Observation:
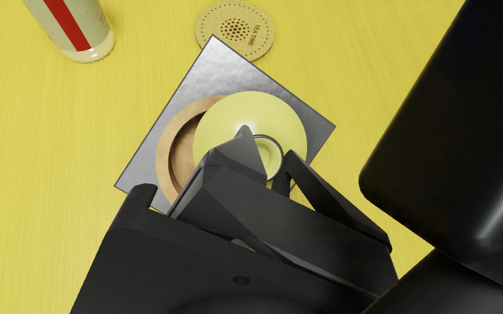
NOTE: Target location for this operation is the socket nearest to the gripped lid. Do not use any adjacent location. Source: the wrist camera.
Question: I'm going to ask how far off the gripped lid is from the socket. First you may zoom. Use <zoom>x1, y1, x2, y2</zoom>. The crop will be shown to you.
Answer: <zoom>110, 0, 410, 300</zoom>
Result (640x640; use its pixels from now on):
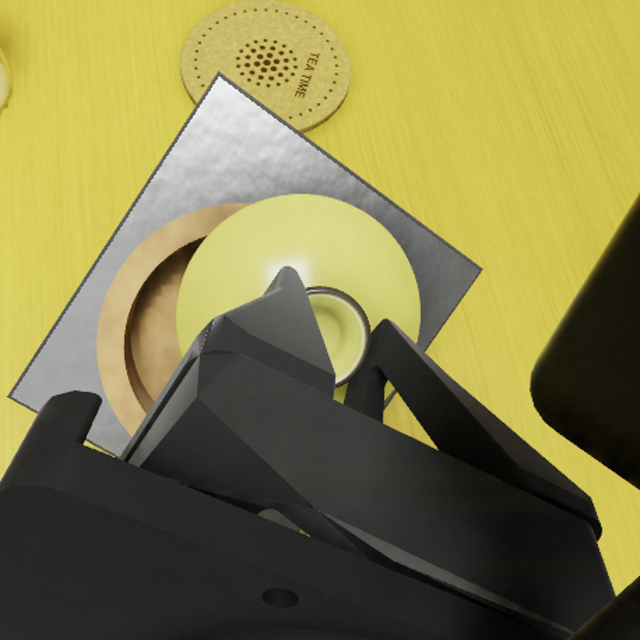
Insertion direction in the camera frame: [-0.15, -0.19, 0.97]
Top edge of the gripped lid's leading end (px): (300,194)
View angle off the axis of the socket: 13°

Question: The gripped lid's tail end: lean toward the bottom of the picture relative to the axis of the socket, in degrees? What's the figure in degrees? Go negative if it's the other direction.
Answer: 0
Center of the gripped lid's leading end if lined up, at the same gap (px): (248,357)
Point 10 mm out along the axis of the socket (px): (247,355)
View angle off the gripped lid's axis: 13°
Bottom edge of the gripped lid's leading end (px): (300,435)
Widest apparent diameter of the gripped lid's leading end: 245 px
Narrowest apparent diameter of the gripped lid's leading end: 238 px

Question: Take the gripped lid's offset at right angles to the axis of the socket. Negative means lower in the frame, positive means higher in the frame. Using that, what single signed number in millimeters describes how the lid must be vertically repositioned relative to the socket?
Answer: -12 mm

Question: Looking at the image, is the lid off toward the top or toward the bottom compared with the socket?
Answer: It's off toward the top of the image.
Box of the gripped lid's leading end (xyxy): [176, 194, 418, 435]

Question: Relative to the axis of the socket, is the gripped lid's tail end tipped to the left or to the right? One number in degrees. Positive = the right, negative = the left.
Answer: 0

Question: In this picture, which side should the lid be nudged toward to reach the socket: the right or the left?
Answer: It should be nudged toward the left.
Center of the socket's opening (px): (245,349)
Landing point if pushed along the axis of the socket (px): (295,313)
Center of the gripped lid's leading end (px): (300,319)
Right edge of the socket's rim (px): (360,345)
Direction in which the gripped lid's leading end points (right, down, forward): [-0.15, -0.19, 0.97]

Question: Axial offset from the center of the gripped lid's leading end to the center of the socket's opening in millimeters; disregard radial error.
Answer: Unclear from nearly end-on: about 2 to 24 mm. A look from the side would help.
